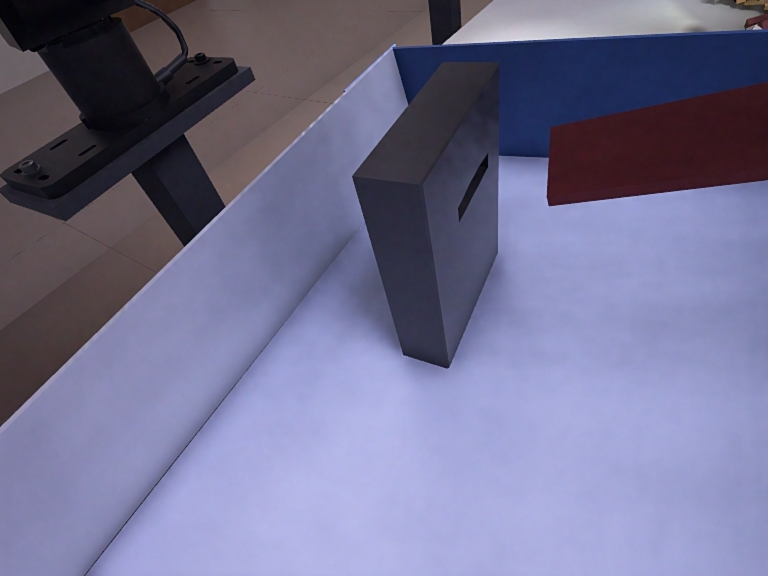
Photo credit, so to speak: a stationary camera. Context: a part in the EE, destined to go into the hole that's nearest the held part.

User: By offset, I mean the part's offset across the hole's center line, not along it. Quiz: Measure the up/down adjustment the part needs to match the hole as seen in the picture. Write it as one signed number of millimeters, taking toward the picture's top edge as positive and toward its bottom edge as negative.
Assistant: -8 mm
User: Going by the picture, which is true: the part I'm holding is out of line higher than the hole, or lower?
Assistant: higher
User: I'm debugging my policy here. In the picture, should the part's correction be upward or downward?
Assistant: Downward
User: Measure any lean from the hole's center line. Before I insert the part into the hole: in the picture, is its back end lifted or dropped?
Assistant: Lifted
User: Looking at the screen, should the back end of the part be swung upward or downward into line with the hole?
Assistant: downward
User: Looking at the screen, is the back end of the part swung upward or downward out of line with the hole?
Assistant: upward
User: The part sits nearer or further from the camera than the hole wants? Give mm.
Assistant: Nearer, 5 mm.
